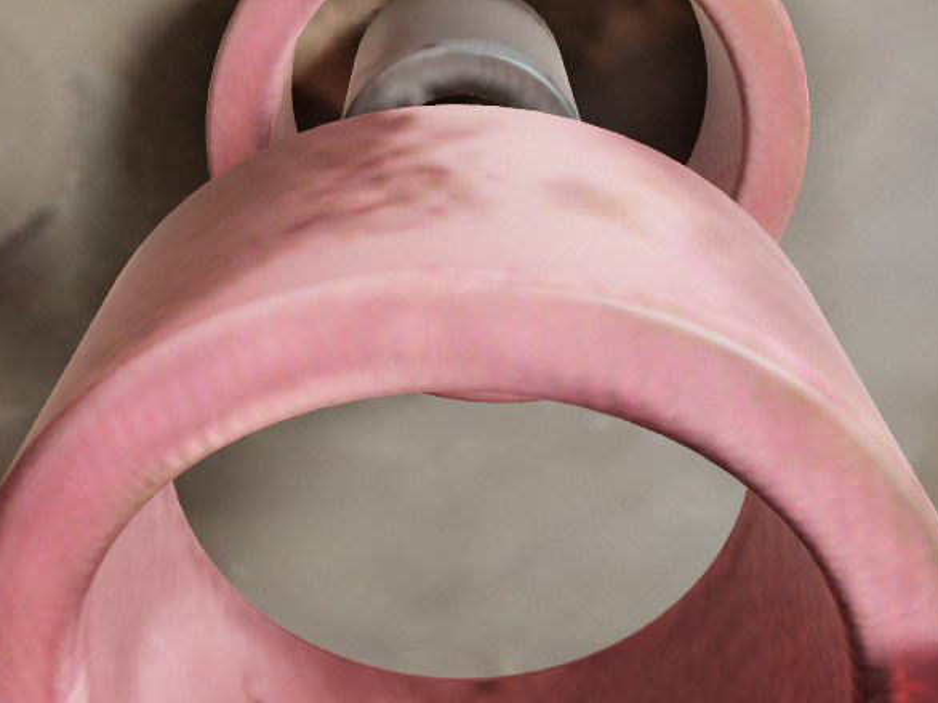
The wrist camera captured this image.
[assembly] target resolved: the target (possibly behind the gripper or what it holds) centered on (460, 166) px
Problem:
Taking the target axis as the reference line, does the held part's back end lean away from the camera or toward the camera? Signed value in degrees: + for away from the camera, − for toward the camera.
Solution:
-1
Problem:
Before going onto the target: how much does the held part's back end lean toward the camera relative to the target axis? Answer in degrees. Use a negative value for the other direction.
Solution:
1
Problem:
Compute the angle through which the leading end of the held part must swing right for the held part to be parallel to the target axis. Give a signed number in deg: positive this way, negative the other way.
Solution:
-1
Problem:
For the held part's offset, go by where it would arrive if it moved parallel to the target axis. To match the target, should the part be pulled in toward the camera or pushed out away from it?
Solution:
Pulled in
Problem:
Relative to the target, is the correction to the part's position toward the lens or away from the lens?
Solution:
Toward the lens
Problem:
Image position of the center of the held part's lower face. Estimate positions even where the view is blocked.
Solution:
(457, 453)
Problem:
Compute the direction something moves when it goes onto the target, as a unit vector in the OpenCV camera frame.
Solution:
[0.02, -0.35, 0.94]
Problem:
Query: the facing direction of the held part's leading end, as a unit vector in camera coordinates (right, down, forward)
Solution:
[0.03, -0.34, 0.94]
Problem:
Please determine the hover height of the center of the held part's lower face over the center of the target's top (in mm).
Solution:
28.1 mm
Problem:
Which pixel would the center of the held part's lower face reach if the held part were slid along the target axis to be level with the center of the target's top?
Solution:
(455, 294)
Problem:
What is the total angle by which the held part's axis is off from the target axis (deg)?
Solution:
1°
